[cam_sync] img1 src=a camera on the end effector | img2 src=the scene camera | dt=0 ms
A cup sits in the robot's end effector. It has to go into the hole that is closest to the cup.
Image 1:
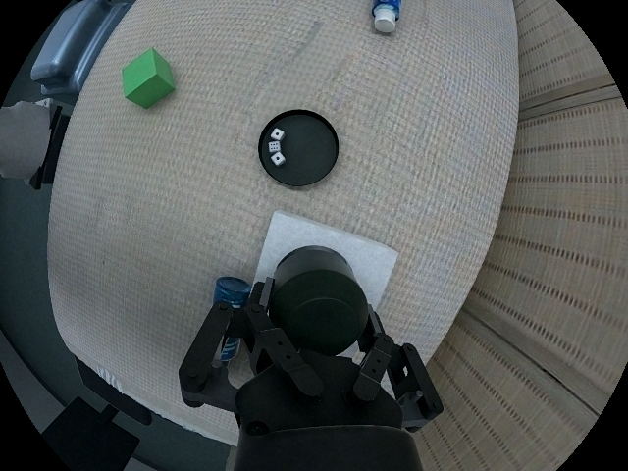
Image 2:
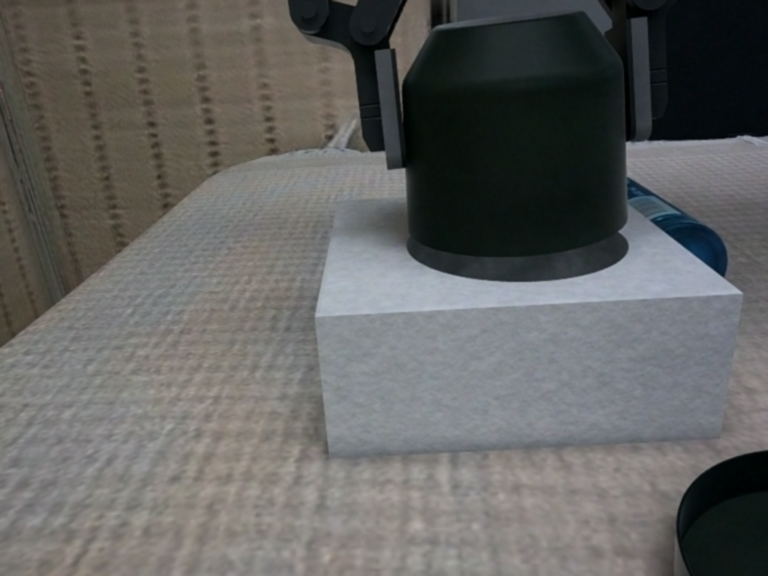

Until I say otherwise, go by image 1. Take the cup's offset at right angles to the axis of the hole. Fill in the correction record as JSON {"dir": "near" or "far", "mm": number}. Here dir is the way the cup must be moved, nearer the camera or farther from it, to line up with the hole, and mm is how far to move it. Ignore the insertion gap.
{"dir": "near", "mm": 1.3}

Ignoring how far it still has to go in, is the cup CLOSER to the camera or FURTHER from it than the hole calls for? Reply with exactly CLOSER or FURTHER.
FURTHER

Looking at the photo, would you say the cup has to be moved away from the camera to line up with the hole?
No

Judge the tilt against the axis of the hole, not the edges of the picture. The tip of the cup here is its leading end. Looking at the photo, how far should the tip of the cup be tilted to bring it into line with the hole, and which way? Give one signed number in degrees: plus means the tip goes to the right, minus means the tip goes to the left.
3°

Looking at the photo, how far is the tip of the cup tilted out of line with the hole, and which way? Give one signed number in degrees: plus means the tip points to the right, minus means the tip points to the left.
-3°

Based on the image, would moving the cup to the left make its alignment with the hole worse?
Yes

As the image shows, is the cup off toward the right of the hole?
No

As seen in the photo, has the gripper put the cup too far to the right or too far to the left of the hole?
It has put it too far to the left.
